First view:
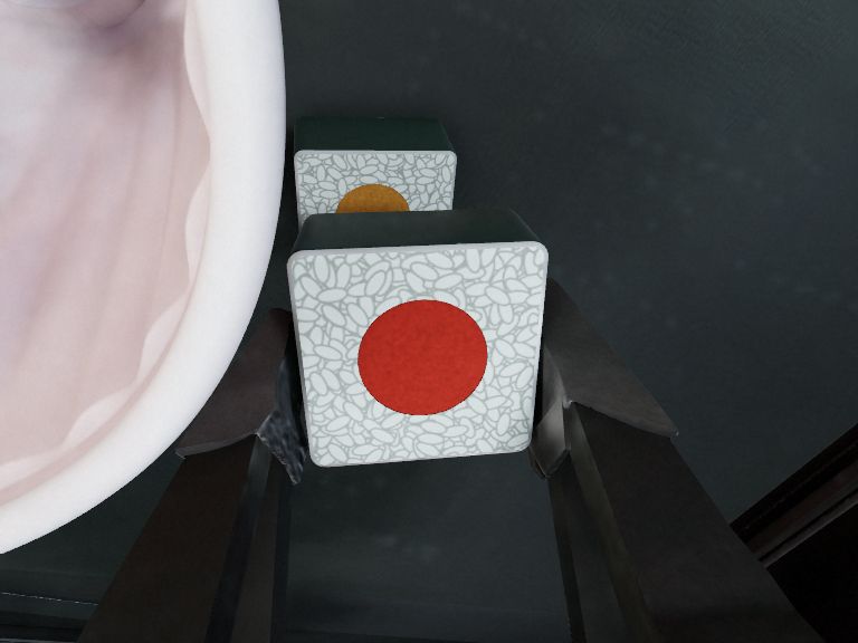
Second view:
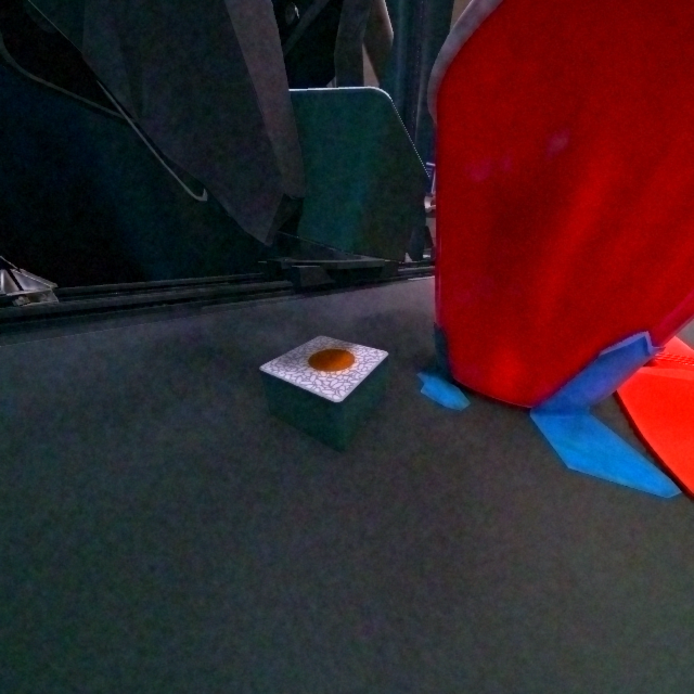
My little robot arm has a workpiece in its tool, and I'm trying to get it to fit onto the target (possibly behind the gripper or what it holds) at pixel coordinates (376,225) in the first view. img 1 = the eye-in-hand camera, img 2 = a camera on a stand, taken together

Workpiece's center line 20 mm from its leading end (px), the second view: (341, 149)
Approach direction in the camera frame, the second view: [0.03, 0.90, 0.43]
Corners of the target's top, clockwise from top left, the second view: (255, 367), (320, 334), (391, 350), (339, 403)
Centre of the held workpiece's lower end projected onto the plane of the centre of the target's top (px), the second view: (333, 365)
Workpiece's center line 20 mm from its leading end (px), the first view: (420, 358)
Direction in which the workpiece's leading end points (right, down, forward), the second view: [-0.25, 0.85, 0.46]

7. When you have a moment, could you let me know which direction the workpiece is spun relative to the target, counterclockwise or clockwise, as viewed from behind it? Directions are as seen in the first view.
Counterclockwise

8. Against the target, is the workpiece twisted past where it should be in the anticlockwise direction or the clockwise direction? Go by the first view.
anticlockwise
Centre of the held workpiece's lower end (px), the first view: (414, 308)
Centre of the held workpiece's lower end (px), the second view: (324, 242)
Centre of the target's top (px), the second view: (327, 358)

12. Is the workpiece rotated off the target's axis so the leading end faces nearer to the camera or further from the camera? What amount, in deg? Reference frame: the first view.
Further, 16 deg

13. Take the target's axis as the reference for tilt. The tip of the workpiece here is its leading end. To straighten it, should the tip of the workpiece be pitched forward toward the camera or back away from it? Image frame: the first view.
The tip should be pitched forward toward the camera.
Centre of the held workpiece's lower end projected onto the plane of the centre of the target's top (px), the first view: (390, 205)

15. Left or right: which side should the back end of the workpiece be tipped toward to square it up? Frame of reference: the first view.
Right

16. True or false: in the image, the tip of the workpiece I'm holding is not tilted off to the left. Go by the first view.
True

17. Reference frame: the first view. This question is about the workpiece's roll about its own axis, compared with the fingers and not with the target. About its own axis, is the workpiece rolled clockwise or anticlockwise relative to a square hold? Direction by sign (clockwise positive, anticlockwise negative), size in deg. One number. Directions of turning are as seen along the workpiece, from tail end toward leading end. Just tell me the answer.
1
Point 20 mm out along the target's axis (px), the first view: (385, 271)

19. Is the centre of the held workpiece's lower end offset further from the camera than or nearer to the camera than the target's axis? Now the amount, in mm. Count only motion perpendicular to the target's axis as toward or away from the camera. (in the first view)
Nearer, 4.4 mm
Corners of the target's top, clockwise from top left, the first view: (291, 150), (459, 150), (445, 285), (302, 291)
